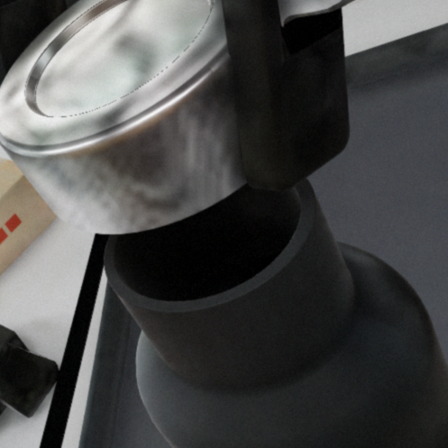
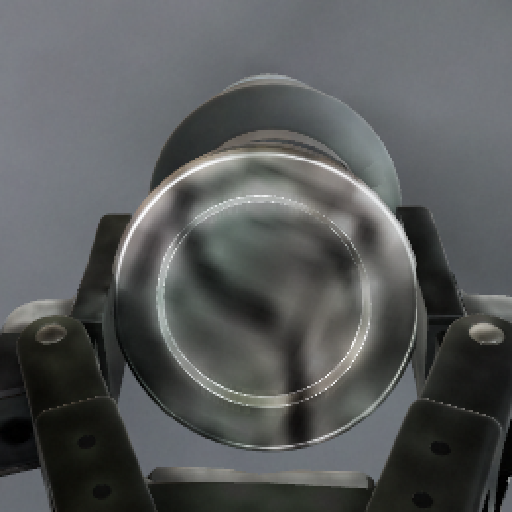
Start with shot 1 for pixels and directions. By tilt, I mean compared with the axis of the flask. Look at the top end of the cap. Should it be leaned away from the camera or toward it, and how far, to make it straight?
Away from the camera, 2 degrees
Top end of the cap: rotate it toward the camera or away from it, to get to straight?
Away
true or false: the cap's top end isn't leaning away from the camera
true
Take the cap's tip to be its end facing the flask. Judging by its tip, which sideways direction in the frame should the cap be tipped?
Left
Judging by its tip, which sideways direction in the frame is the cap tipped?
Right
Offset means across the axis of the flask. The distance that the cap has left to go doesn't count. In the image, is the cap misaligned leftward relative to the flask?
No
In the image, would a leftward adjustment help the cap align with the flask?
Yes
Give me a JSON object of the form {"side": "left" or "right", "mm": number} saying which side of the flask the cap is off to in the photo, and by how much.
{"side": "right", "mm": 3}
